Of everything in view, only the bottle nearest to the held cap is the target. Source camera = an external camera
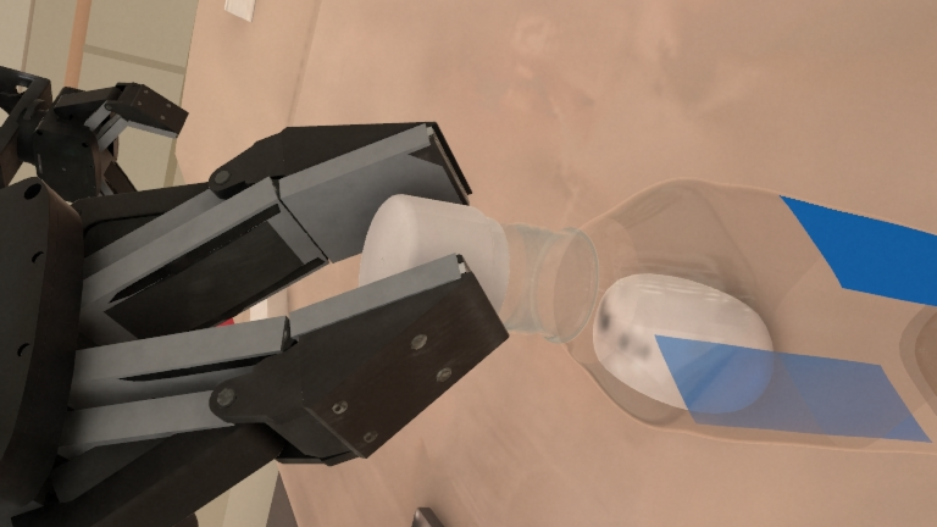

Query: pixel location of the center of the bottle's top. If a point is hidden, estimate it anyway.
(506,276)
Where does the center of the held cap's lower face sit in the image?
(479,278)
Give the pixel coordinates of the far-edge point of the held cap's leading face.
(452,274)
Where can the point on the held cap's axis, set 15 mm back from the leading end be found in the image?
(421,269)
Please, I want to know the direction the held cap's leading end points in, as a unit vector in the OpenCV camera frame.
[0.88, 0.15, 0.44]
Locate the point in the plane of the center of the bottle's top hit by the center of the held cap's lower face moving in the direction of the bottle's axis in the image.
(507,283)
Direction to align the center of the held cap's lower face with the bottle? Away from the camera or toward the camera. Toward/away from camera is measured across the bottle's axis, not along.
Away
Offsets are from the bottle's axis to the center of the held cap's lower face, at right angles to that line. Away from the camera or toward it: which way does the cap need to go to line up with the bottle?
away
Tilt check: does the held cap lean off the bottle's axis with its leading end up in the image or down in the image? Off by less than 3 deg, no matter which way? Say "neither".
neither
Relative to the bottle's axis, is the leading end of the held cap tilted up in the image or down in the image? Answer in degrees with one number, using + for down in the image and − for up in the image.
+0.3
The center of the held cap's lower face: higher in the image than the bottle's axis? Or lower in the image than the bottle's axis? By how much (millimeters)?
1.6 mm lower
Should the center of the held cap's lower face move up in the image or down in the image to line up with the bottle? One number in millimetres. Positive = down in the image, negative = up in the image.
-1.6
